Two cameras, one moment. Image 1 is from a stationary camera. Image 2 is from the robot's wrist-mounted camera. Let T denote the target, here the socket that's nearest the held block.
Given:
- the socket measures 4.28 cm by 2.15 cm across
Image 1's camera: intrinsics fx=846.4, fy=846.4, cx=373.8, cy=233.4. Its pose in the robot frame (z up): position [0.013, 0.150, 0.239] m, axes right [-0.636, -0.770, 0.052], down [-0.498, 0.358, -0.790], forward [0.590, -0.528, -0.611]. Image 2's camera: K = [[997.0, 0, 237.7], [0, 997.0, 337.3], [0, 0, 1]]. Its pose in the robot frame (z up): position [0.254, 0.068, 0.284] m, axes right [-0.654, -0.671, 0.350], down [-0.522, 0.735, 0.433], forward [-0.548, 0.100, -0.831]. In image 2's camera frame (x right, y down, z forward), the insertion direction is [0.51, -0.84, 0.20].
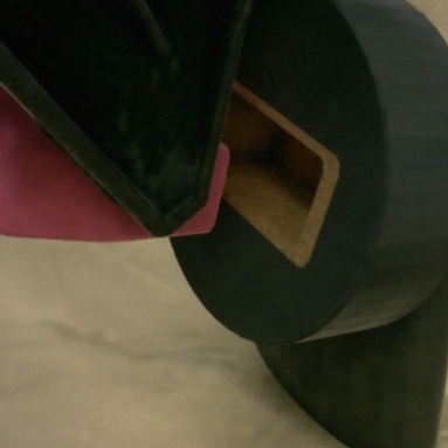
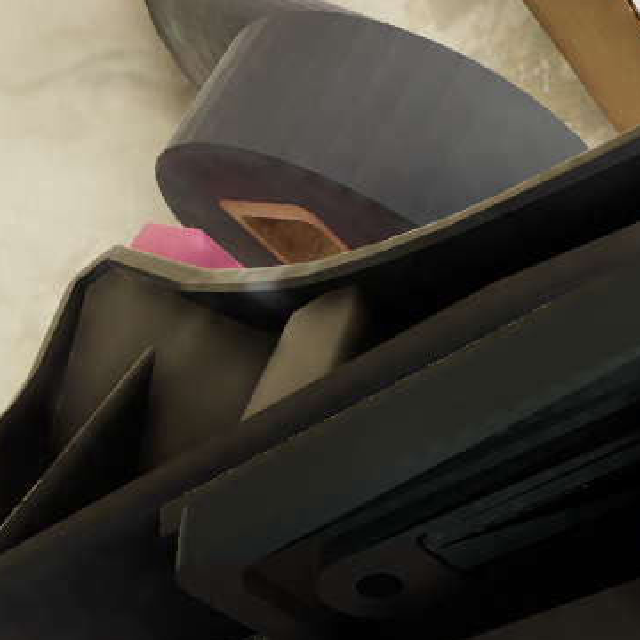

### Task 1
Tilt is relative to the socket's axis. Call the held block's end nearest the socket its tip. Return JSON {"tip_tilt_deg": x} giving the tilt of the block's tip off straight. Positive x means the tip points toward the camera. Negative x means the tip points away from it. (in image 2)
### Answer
{"tip_tilt_deg": 2}
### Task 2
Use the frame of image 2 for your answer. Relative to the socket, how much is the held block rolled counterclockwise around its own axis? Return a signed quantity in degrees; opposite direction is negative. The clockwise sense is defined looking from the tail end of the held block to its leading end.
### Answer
2
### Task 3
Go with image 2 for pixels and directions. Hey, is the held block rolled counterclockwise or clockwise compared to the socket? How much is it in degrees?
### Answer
2 degrees counterclockwise
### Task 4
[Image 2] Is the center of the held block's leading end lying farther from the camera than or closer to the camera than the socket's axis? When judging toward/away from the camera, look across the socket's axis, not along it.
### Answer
closer
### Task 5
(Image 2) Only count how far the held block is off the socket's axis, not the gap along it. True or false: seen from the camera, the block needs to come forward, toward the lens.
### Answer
False
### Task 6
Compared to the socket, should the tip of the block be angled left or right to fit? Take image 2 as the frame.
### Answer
Left.
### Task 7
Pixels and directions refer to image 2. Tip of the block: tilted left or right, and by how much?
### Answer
Right by 2°
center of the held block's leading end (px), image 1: (175, 150)
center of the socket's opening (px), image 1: (253, 160)
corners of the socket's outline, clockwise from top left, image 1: (215, 75), (326, 161), (295, 252), (192, 159)
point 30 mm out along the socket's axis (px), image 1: (129, 159)
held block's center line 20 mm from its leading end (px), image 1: (90, 152)
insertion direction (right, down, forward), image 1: [0.70, -0.06, 0.71]
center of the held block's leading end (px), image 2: (253, 292)
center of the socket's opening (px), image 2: (346, 287)
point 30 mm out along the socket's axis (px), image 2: (263, 429)
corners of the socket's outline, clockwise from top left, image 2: (236, 214), (312, 221), (453, 357), (373, 339)
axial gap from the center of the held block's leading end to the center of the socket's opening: 10.7 mm
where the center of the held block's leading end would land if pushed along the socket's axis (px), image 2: (284, 241)
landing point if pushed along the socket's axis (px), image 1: (215, 151)
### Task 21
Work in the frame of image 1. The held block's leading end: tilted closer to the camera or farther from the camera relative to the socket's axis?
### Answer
closer
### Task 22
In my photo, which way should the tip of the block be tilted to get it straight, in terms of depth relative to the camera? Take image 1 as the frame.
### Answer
Away from the camera
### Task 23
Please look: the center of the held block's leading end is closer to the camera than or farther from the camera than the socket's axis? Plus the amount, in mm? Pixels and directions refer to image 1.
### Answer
14.3 mm farther
